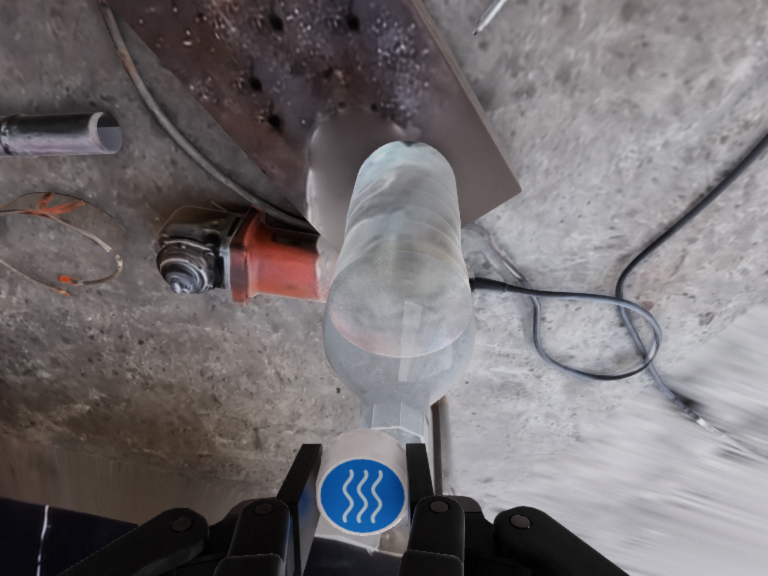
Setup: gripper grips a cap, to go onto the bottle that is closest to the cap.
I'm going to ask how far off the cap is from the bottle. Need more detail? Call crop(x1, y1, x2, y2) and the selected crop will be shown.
crop(280, 350, 470, 540)
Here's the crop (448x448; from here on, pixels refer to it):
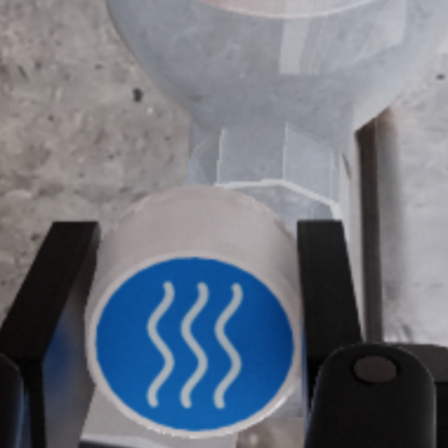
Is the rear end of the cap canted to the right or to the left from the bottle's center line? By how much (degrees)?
Right, 1°
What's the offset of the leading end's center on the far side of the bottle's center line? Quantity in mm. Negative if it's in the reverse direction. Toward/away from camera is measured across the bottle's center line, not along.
0
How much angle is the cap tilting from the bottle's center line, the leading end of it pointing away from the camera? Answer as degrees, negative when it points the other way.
+27
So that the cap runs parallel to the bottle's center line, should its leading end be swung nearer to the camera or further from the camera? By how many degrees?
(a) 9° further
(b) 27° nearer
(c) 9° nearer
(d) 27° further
b
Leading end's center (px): [200, 282]
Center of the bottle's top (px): [266, 226]
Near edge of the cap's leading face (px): [206, 184]
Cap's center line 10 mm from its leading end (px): [195, 326]
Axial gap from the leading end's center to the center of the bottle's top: 10 mm
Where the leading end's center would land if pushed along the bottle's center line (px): [206, 220]
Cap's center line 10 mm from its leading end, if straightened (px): [192, 350]
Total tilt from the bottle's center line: 27°
